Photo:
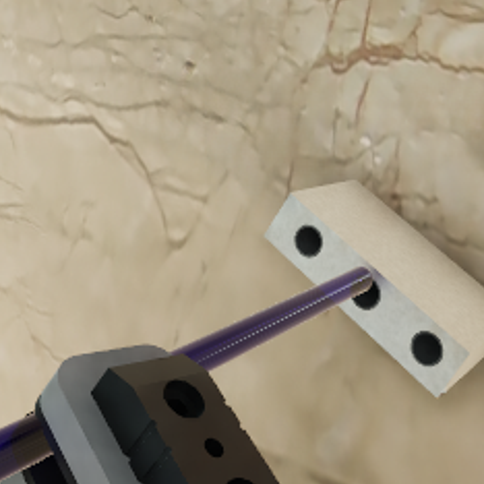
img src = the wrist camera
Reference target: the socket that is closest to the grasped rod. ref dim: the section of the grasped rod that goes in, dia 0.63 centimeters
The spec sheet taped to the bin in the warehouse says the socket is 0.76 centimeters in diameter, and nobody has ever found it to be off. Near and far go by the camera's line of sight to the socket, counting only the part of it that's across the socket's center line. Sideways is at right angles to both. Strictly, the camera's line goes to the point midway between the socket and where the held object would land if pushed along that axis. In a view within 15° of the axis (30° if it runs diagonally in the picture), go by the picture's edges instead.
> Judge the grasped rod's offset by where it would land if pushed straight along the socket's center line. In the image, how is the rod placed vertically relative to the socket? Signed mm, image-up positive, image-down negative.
+3.7 mm
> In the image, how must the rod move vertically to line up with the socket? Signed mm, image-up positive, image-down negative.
-3.7 mm
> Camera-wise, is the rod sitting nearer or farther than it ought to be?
nearer
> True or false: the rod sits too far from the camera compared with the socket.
False
